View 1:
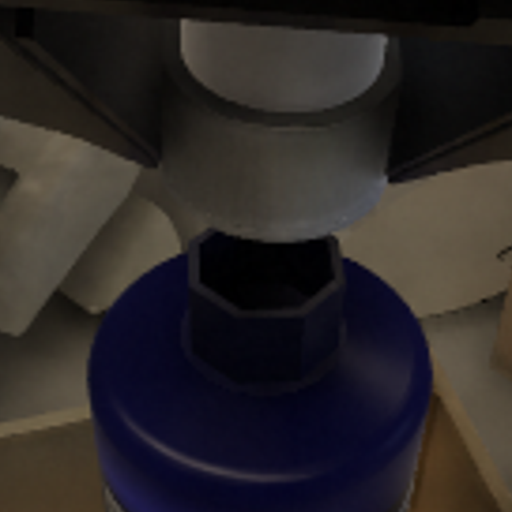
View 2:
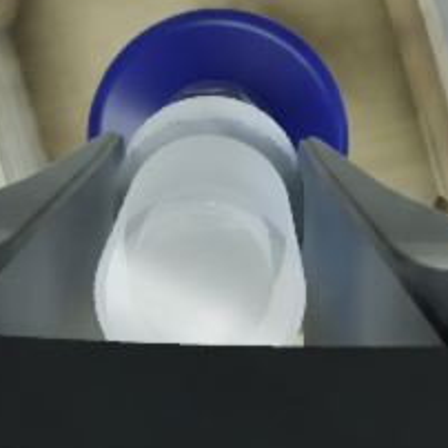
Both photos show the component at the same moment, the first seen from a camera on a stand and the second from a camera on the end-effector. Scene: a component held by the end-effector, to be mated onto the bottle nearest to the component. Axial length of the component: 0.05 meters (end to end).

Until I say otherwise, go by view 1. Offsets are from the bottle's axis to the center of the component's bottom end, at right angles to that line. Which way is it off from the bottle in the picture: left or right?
Right

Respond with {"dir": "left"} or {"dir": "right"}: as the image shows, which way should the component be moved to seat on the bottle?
{"dir": "left"}

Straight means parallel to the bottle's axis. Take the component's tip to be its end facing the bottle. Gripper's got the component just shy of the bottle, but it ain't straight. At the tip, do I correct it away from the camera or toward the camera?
Toward

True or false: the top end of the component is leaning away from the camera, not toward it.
False

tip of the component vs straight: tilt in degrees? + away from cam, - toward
+5°

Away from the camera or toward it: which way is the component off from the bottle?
toward

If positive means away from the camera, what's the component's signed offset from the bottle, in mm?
-2.9 mm
